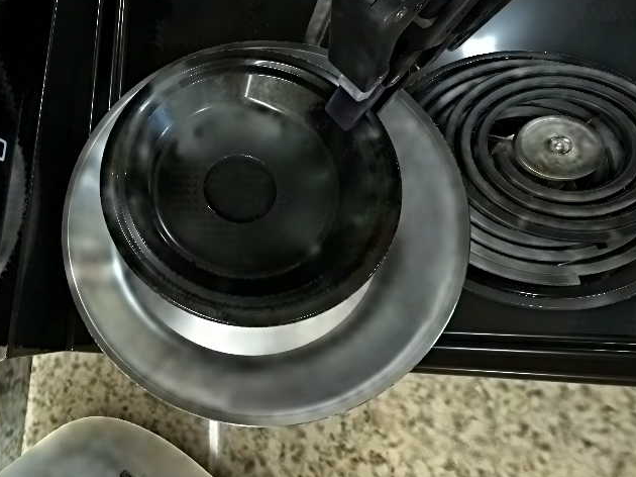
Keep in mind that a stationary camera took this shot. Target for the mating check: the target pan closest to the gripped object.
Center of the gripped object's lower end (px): [239, 190]
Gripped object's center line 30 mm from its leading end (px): [241, 175]
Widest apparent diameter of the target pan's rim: 395 px
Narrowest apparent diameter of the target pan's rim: 366 px
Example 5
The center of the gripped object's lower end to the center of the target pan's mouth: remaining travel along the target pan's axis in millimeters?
Hard to tell from this far: probably 31 to 63 mm. A closer look would help.
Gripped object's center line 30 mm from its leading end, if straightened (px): [235, 175]
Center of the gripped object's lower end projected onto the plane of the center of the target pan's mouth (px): [242, 204]
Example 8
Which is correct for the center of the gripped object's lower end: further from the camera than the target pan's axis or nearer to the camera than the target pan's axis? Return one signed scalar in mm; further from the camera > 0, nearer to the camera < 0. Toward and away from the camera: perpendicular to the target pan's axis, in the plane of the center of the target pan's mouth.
+2.1
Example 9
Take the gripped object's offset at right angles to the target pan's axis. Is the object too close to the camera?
No.
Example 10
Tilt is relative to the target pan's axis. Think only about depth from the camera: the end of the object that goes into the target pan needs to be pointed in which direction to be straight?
Toward the camera
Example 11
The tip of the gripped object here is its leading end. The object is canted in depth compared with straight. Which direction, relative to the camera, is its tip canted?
Away from the camera
